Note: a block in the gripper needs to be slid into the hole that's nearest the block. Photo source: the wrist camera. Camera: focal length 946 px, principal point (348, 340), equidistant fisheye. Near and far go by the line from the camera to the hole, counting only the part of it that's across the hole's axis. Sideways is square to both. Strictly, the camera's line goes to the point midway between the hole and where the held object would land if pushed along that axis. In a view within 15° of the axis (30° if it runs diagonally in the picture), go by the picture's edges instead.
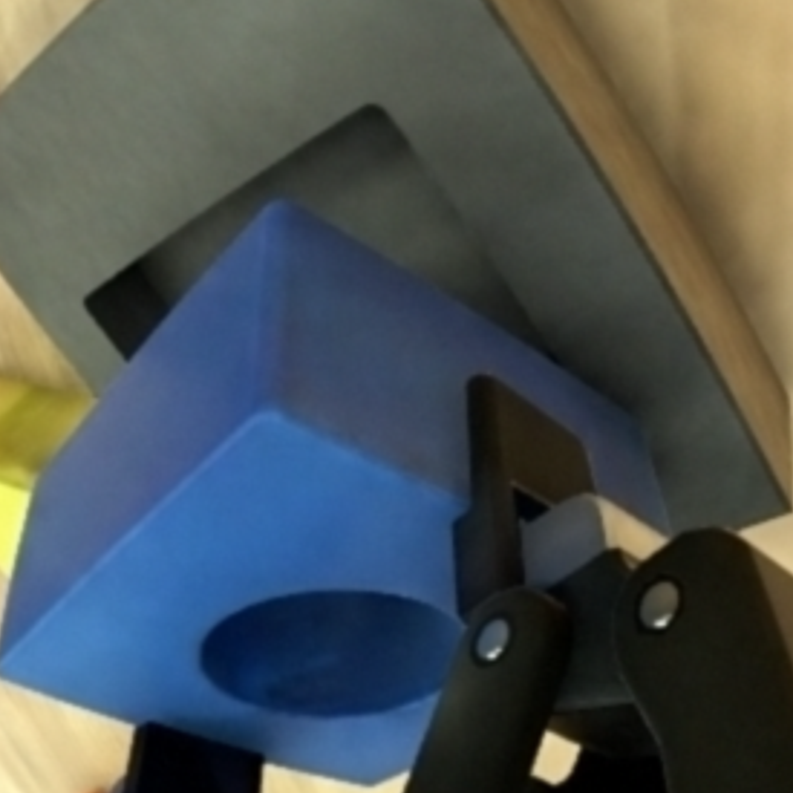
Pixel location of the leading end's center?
(331, 459)
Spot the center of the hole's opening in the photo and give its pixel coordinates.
(336, 386)
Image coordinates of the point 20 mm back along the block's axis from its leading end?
(333, 559)
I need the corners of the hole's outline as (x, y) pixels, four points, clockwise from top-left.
(77, 300), (377, 93), (634, 481), (309, 585)
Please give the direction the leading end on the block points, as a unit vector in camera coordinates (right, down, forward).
[-0.03, -0.67, 0.74]
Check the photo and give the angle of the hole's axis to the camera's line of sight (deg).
41
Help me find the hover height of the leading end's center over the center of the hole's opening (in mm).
20
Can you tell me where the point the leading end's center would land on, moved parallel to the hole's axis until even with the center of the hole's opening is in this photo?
(371, 393)
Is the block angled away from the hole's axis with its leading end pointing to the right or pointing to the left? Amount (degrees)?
24° left
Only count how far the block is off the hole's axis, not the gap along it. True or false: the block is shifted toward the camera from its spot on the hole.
True
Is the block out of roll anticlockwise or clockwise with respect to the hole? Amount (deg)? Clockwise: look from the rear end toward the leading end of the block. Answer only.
12° anticlockwise
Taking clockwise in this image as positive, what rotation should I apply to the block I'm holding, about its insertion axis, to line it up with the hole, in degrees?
+12°
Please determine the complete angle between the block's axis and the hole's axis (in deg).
24
